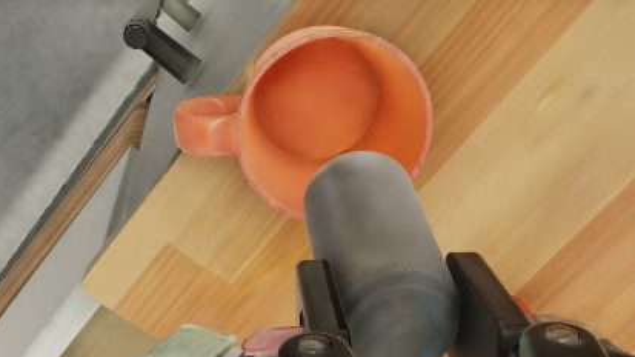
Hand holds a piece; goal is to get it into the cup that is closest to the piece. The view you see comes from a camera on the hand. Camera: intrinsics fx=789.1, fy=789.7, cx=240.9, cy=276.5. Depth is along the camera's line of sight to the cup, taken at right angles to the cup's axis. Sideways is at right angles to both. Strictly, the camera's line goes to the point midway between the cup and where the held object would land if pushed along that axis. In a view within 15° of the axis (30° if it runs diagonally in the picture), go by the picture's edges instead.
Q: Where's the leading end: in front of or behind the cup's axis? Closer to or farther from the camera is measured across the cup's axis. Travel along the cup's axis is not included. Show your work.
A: Leading end at (357, 199), cup at (334, 132)
Gap along the axis ≈ 35.0 mm
Pushed straight in, it lands at (336, 156)
Its miss has a component of 21.9 px away from the viewer
Scale that way ≈ 3.21 px/mm
Offset = 21.9 / 3.21 = 6.8 mm
=> behind
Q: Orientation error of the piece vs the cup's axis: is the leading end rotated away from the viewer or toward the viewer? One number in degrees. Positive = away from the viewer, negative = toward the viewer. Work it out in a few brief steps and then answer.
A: If it were straight, the piece would be seen about 24° from end-on
It's seen about 31° from end-on
Its back end leans 31 - 24 = 7° away from the viewer, so its leading end points toward the viewer
=> -7
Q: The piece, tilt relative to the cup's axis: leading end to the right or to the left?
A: right
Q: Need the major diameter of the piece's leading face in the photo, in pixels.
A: 111 px
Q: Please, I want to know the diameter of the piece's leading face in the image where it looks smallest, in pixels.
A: 94 px
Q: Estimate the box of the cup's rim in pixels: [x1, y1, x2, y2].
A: [242, 37, 426, 218]
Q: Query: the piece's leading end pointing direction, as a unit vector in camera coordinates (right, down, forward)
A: [-0.03, -0.57, 0.82]
